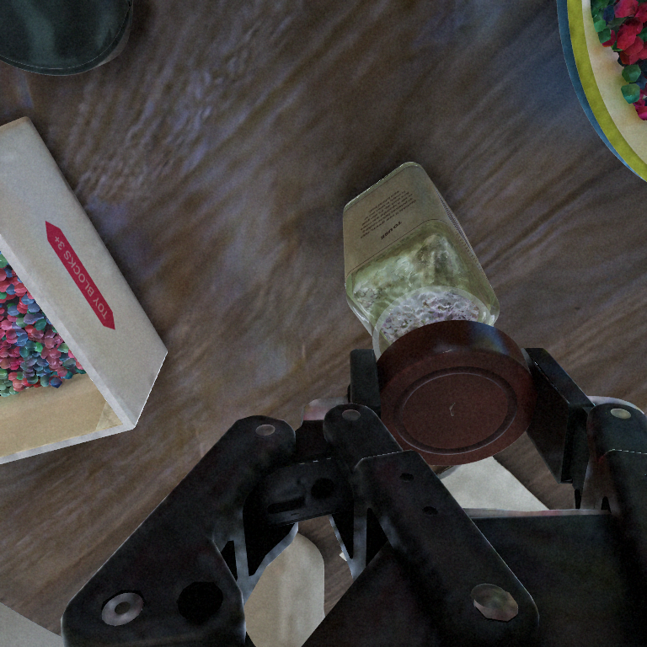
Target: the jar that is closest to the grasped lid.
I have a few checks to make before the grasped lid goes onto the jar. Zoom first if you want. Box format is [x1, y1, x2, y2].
[290, 260, 560, 530]
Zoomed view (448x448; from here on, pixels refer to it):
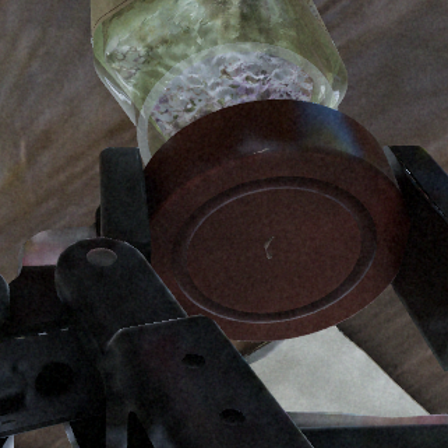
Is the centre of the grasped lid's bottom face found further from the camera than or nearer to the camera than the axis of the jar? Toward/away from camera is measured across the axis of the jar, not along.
further
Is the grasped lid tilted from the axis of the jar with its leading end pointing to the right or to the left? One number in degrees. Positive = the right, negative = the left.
1
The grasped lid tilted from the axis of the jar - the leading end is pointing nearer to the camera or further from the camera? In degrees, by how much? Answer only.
nearer, 4 deg
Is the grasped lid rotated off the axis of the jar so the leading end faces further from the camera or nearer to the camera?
nearer
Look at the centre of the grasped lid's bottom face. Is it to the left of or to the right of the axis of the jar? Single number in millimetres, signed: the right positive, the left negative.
0.6
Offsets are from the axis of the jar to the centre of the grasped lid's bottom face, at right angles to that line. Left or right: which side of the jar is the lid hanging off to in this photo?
right
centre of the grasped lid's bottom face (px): (260, 202)
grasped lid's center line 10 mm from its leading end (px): (270, 243)
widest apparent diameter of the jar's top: 202 px
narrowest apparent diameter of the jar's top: 163 px
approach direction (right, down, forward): [0.01, -0.53, 0.85]
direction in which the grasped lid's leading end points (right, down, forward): [0.01, -0.60, 0.80]
